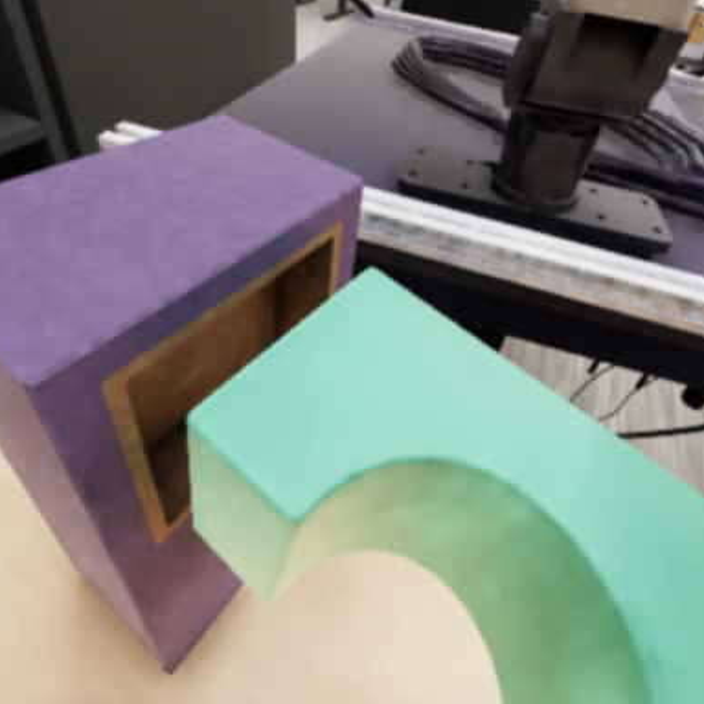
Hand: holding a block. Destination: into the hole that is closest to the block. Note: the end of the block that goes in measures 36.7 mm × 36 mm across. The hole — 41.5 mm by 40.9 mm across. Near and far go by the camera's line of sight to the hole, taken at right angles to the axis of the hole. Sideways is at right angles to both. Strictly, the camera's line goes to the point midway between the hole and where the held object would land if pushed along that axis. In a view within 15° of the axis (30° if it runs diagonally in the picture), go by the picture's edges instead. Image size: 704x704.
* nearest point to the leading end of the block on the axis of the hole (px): [289, 401]
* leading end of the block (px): [282, 391]
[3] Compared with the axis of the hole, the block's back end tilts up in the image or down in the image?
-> down
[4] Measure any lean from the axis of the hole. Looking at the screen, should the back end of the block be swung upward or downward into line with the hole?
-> upward
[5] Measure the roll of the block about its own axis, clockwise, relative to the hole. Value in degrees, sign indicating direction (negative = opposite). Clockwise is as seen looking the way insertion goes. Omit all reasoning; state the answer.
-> -0.5
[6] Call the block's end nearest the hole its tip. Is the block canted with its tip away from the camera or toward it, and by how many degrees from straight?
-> Tip toward the camera, 5.8°
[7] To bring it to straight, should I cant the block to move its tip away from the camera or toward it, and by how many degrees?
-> Tip away from the camera, 5.8°
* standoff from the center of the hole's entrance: 8.5 mm
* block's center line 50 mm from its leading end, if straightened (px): [578, 603]
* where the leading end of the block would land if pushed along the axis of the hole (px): [245, 365]
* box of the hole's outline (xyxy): [124, 235, 334, 528]
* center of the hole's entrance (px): [254, 376]
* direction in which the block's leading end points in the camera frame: [-0.80, -0.52, 0.30]
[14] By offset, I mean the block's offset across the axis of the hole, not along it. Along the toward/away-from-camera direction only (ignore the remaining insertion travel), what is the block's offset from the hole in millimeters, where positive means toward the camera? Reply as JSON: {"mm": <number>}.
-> {"mm": 5.1}
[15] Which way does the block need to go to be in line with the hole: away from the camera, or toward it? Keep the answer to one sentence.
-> It needs to go away from the camera.
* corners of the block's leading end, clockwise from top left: [181, 415], [371, 263], [335, 379], [190, 526]
